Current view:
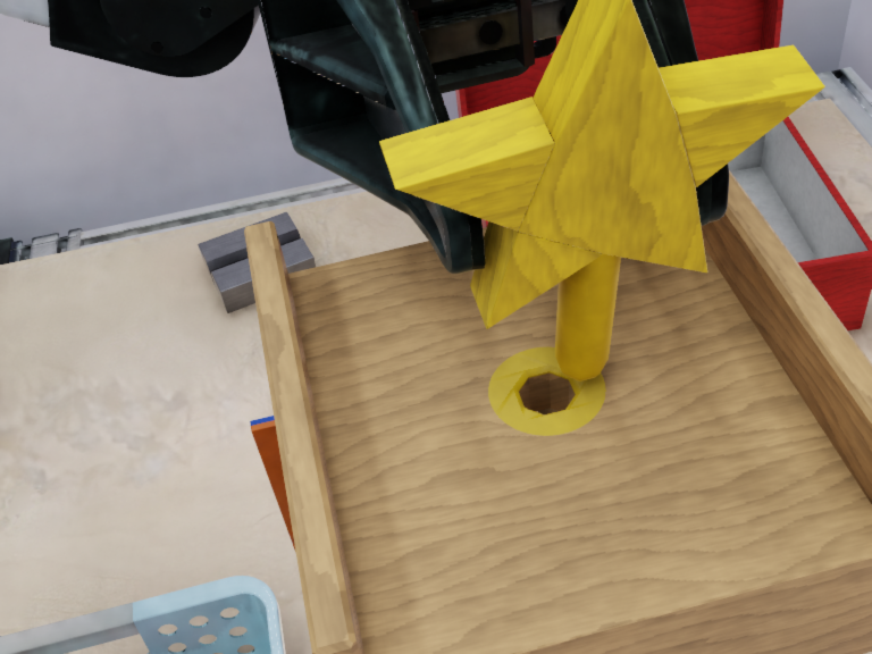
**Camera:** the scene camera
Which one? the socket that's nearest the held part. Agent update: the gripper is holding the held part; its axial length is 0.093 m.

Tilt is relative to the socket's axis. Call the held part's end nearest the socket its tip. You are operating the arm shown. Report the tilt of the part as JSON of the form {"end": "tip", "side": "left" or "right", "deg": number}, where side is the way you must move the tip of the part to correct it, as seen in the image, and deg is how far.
{"end": "tip", "side": "right", "deg": 3}

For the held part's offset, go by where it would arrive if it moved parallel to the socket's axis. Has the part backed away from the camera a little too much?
Yes

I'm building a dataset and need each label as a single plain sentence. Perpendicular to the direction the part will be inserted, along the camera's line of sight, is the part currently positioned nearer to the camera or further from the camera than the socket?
It is positioned further from the camera.

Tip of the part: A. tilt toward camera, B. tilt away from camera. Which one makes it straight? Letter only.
A

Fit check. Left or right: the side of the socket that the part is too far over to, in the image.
Right

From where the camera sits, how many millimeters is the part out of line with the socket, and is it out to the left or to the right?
7.1 mm, to the right
